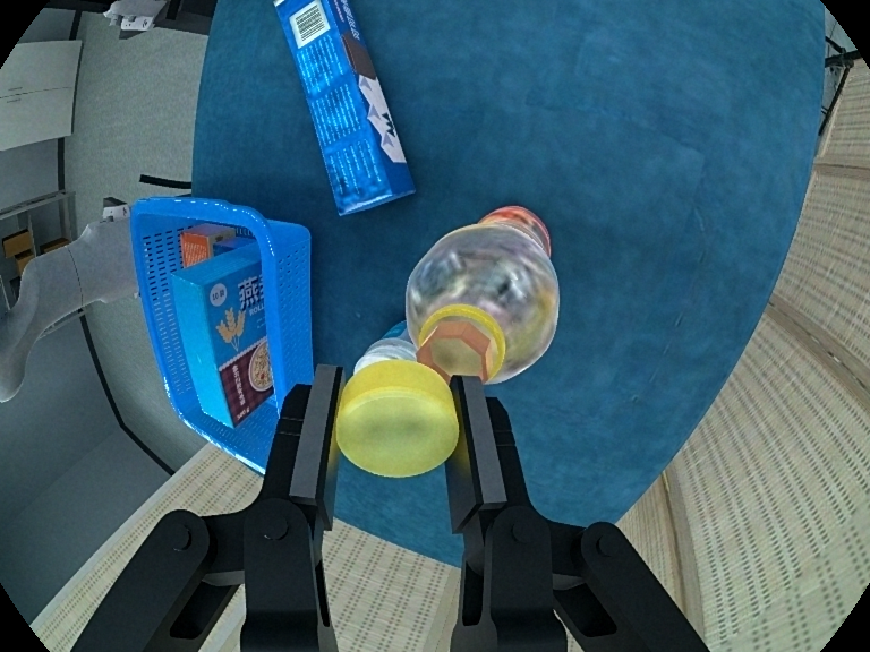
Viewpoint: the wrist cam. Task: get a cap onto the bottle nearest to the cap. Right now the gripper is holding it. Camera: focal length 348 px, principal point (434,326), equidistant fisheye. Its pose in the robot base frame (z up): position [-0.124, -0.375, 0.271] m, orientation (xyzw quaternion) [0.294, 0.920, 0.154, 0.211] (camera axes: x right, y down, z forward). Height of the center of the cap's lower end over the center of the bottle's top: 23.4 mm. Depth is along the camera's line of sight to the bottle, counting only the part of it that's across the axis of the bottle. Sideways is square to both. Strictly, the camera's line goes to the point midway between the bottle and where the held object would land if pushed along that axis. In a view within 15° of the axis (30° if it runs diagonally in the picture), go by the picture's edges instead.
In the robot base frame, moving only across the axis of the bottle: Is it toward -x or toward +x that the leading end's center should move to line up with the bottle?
-x
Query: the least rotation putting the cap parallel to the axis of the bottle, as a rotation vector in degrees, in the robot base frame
[15, 17, 0]
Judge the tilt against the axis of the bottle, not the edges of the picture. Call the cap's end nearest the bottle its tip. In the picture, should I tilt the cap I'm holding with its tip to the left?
No
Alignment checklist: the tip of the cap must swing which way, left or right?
right
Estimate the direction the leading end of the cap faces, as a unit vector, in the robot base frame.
[0.28, -0.25, -0.93]
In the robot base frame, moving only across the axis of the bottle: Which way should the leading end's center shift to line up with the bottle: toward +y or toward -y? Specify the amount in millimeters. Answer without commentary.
6.0 mm +y
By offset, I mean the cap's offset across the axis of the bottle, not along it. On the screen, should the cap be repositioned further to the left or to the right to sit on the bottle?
It should be repositioned further to the right.
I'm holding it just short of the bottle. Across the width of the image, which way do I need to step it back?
To the right.
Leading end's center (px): (397,404)
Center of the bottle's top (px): (451,367)
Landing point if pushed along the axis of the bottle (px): (425,361)
